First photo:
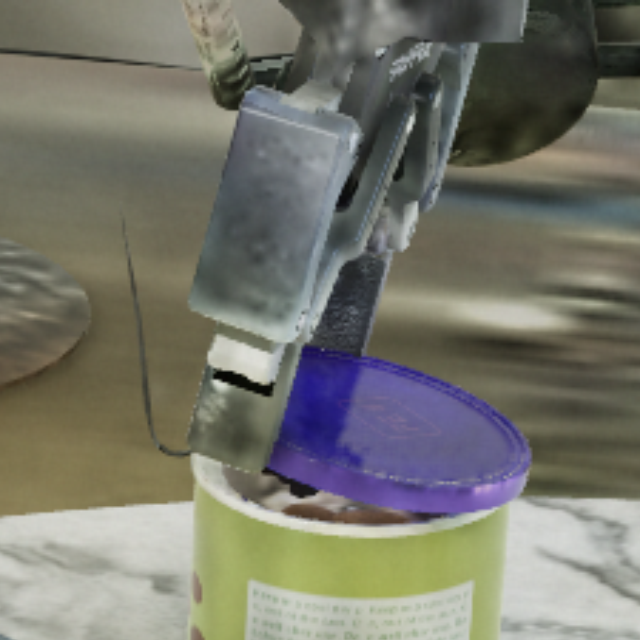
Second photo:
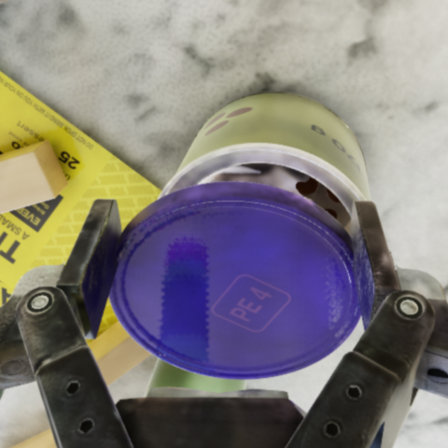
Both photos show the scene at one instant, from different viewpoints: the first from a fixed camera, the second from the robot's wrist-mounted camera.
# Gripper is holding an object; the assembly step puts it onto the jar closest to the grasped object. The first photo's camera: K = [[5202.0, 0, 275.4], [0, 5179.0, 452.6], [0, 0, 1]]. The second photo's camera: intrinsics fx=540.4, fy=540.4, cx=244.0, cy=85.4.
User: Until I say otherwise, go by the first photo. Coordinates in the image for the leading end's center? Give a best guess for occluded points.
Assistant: [363, 439]
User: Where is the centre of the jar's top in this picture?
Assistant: [355, 458]
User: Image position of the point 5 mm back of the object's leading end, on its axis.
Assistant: [368, 422]
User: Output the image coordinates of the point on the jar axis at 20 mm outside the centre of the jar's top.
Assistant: [359, 388]
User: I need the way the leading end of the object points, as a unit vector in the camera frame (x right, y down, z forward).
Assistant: [-0.25, 0.90, 0.36]
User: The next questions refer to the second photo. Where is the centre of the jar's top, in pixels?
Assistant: [261, 256]
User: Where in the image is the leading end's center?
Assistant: [236, 281]
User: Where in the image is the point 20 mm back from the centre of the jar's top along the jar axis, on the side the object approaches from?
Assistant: [255, 293]
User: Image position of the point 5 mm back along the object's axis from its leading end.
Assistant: [235, 292]
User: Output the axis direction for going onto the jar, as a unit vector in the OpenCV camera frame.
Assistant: [0.13, -0.29, 0.95]
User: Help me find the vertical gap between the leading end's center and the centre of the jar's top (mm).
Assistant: 9.2 mm
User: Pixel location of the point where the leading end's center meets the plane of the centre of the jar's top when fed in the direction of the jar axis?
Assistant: [240, 265]
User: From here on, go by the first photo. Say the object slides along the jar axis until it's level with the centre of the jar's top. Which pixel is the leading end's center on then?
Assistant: [362, 471]
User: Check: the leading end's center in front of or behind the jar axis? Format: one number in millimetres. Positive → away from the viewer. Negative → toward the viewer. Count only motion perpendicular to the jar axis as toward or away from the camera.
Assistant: -8.5
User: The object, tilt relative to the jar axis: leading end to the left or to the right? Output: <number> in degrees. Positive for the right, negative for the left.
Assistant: -12
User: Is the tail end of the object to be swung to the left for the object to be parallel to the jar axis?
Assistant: Yes
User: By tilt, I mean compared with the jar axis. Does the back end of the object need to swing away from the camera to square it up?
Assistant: No
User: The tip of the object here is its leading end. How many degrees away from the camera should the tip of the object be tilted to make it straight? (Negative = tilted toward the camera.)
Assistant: 2°
